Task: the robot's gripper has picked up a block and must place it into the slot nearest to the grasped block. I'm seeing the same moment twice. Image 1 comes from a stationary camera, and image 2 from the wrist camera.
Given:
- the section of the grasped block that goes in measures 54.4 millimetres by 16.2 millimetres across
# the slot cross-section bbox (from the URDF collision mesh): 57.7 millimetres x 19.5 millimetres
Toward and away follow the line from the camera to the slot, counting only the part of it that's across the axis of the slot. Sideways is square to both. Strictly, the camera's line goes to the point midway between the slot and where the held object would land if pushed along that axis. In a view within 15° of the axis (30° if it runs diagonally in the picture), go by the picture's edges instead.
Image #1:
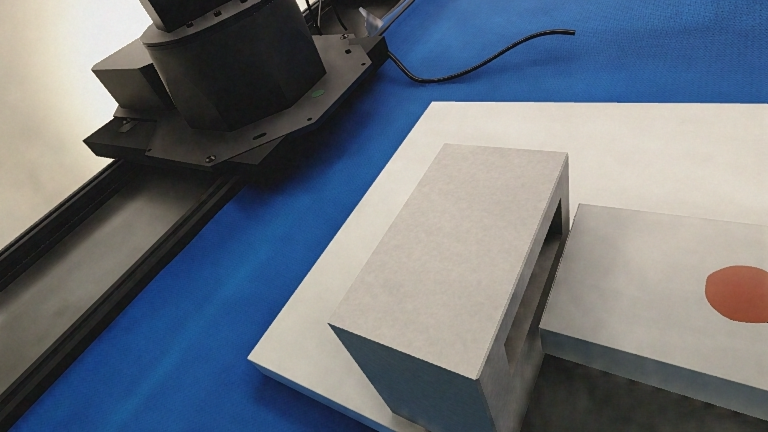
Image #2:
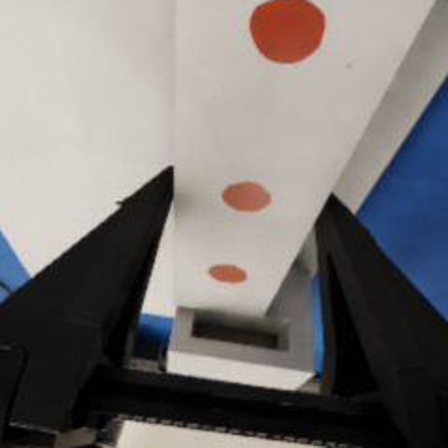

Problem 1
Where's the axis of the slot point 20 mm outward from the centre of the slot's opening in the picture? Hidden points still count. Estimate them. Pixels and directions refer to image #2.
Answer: (247, 314)
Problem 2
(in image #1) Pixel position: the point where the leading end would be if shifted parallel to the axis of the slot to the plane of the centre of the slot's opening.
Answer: (552, 271)
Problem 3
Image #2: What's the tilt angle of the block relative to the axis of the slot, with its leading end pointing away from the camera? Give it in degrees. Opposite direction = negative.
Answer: 1
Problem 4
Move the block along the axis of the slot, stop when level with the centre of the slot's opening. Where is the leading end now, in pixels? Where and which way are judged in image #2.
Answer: (218, 300)
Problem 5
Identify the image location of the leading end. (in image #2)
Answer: (219, 298)
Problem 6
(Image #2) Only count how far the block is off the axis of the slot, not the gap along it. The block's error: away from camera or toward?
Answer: Away from the camera.
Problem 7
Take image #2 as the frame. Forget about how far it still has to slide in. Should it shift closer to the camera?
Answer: Yes
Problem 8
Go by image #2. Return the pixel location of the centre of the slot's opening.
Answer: (241, 327)
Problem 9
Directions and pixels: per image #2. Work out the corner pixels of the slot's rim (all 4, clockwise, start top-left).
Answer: (195, 304), (288, 319), (288, 351), (190, 336)
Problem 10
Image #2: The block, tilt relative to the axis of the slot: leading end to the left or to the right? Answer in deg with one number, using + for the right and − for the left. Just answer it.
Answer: 1
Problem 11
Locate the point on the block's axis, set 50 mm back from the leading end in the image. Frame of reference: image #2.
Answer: (229, 258)
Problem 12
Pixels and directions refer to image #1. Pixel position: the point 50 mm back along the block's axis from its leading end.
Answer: (743, 310)
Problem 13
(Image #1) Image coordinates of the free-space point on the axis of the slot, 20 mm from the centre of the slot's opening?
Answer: (608, 297)
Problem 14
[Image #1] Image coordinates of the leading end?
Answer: (561, 273)
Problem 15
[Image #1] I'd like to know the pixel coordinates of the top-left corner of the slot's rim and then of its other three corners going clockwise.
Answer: (561, 196), (562, 234), (511, 377), (503, 344)
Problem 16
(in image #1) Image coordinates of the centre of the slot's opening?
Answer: (537, 280)
